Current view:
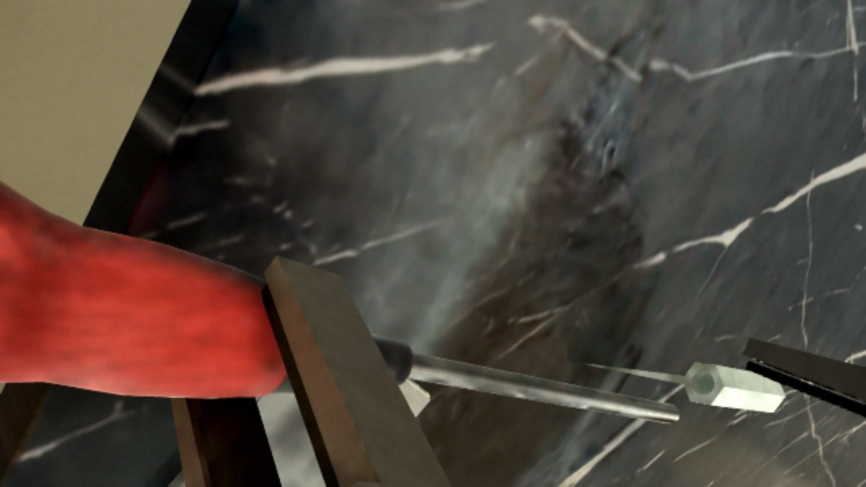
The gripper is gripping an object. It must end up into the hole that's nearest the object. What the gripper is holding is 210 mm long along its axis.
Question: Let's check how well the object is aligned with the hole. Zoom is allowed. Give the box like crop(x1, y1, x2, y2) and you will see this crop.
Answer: crop(570, 337, 720, 487)
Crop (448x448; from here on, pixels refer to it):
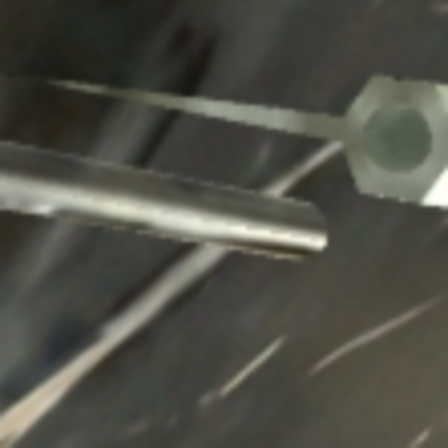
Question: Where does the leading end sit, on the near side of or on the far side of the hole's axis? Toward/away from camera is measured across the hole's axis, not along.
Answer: far side
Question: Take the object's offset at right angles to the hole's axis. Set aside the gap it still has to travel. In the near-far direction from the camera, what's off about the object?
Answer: It's too far from the camera.
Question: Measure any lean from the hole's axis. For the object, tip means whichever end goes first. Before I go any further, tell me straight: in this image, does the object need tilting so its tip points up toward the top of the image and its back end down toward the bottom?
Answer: Yes
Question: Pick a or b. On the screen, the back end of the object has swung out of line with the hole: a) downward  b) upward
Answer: b
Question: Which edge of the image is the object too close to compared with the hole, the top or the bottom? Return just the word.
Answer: bottom
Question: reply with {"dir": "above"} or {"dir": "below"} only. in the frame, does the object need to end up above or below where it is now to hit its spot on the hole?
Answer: {"dir": "above"}
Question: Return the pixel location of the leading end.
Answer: (306, 231)
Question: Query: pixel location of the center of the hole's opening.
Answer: (396, 138)
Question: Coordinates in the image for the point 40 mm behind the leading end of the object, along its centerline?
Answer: (35, 180)
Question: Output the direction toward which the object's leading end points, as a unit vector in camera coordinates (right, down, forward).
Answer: [0.74, 0.24, 0.63]
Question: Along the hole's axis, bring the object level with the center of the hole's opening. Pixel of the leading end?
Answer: (367, 237)
